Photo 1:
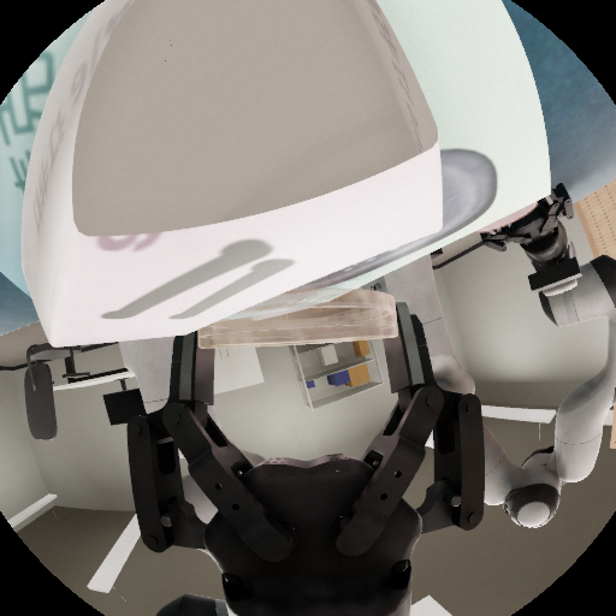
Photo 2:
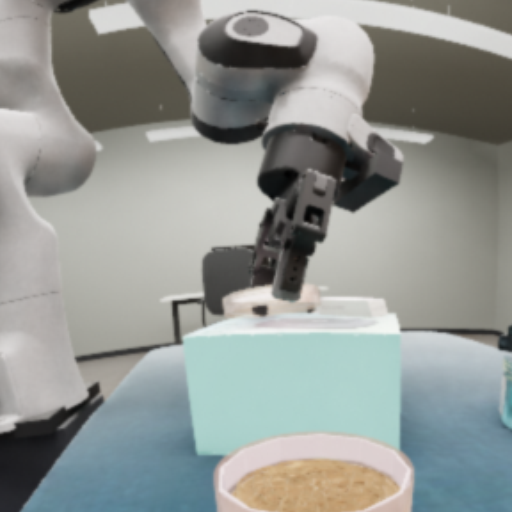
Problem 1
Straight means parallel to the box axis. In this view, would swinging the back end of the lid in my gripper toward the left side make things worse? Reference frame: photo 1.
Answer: Yes
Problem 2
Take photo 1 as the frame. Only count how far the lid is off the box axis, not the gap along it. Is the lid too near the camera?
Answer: No
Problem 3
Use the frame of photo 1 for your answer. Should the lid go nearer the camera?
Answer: Yes
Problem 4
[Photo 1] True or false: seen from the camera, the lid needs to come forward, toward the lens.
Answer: True
